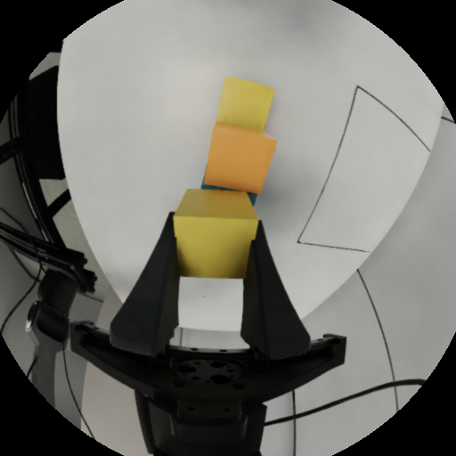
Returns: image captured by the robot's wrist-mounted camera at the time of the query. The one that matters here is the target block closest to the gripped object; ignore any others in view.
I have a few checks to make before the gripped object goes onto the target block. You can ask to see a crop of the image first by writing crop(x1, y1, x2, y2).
crop(160, 150, 310, 300)
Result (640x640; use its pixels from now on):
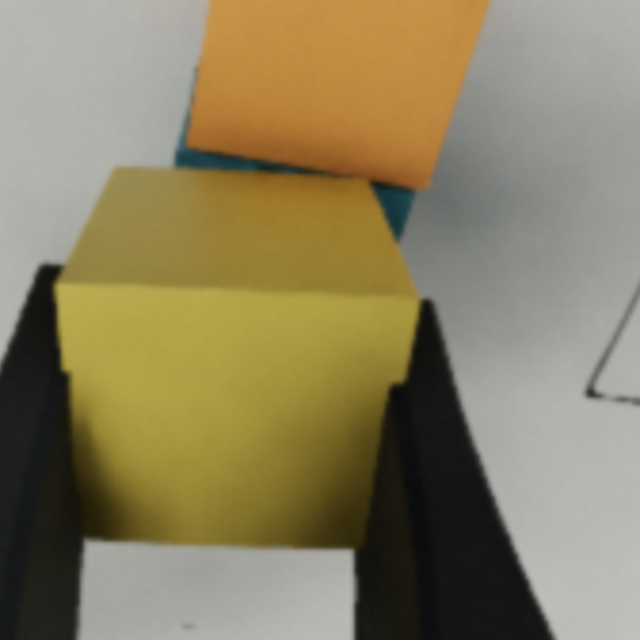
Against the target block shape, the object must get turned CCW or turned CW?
CW
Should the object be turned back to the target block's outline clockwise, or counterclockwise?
clockwise
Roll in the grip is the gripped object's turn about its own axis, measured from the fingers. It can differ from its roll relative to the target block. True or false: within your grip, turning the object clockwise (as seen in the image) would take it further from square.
False
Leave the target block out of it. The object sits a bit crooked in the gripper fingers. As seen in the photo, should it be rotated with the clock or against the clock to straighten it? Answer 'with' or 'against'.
with
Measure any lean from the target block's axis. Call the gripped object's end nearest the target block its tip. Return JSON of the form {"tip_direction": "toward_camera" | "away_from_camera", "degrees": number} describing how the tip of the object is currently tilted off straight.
{"tip_direction": "away_from_camera", "degrees": 8.6}
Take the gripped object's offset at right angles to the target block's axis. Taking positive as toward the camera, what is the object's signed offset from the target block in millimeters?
+2.1 mm
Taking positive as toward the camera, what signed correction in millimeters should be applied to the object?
-2.1 mm
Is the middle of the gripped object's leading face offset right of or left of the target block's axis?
left
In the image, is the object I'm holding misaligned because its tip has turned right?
No
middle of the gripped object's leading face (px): [235, 284]
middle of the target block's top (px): [273, 270]
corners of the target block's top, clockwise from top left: [174, 149], [417, 194], [355, 370], [149, 338]
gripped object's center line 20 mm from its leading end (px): [233, 348]
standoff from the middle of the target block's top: 7.5 mm
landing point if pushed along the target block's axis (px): [237, 259]
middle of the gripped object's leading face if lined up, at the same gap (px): [273, 296]
